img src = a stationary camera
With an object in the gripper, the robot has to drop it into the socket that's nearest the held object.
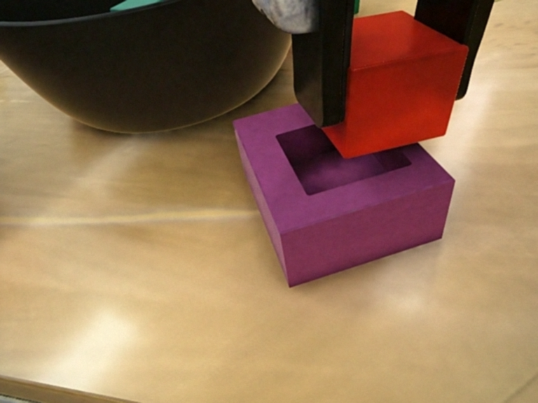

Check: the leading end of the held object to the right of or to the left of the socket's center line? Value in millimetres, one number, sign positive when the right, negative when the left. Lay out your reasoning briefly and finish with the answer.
Leading end at [370, 120], socket at [338, 148]
Gap along the axis ≈ 6.9 mm
Pushed straight in, it lands at [369, 138]
Its miss has a component of 30.9 px to the right
Scale that way ≈ 3.13 px/mm
Offset = 30.9 / 3.13 = 9.9 mm
Answer: 9.9
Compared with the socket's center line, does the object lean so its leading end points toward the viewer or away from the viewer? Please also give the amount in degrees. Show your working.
If it were straight, the object would be seen about 56° from end-on
It's seen about 59° from end-on
Its tail end leans 59 - 56 = 3° away from the viewer, so its leading end points toward the viewer
Answer: 3° toward
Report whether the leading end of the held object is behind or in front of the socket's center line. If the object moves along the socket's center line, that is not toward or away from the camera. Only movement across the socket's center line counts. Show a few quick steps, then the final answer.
Leading end at [370, 120], socket at [338, 148]
Gap along the axis ≈ 6.9 mm
Pushed straight in, it lands at [369, 138]
Its miss has a component of 9.7 px away from the viewer
Scale that way ≈ 1.85 px/mm
Offset = 9.7 / 1.85 = 5.2 mm
Answer: Behind
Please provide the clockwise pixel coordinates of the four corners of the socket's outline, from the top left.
[274, 135], [363, 110], [413, 164], [307, 196]
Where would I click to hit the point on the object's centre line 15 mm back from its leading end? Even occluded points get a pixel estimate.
[375, 75]
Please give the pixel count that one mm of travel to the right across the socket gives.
3.1
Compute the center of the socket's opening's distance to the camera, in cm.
13.7 cm
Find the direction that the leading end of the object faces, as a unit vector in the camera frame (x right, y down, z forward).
[0.06, 0.74, 0.67]
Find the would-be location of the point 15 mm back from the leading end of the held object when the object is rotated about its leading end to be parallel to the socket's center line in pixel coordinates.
[372, 77]
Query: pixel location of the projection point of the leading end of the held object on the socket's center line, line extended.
[338, 131]
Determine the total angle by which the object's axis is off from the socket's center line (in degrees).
5
